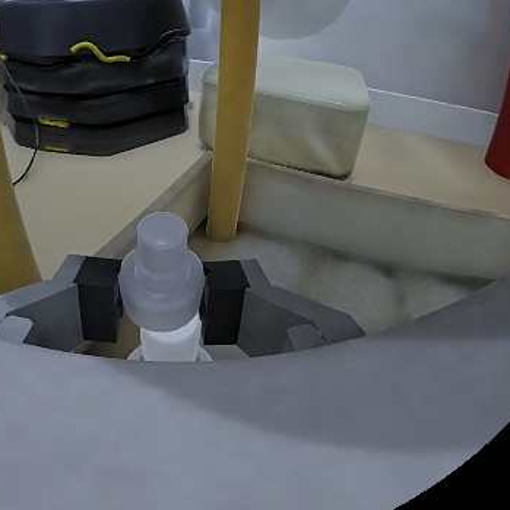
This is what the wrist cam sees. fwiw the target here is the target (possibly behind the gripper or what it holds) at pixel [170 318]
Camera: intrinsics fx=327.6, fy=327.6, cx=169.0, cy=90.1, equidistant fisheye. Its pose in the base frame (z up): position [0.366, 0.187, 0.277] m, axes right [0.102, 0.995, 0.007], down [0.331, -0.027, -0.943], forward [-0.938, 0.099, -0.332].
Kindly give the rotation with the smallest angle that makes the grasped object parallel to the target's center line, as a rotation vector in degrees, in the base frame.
[0, -8, 0]
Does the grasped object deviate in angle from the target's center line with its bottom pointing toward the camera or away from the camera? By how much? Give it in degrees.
away, 8°
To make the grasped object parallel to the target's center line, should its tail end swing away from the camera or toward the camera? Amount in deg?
away, 8°
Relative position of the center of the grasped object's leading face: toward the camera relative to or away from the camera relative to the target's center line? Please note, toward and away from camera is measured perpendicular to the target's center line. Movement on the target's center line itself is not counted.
away
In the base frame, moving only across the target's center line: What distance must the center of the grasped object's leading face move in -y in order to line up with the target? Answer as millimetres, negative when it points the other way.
-2.1
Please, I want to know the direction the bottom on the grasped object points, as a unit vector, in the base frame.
[-0.15, 0.00, -0.99]
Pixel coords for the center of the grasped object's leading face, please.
[161, 298]
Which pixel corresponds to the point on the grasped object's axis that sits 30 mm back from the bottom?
[162, 238]
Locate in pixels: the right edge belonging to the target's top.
[200, 317]
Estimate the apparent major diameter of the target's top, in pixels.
59 px
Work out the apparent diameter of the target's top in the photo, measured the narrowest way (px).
46 px
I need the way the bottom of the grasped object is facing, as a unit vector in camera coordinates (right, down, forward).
[-0.02, 0.89, 0.46]
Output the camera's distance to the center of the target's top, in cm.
9.9 cm
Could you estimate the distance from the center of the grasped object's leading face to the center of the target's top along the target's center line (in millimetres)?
3.8 mm
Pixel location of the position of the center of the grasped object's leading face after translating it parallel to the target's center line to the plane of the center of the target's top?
[161, 305]
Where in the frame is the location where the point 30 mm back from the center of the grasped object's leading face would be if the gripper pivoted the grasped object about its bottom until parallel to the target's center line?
[160, 224]
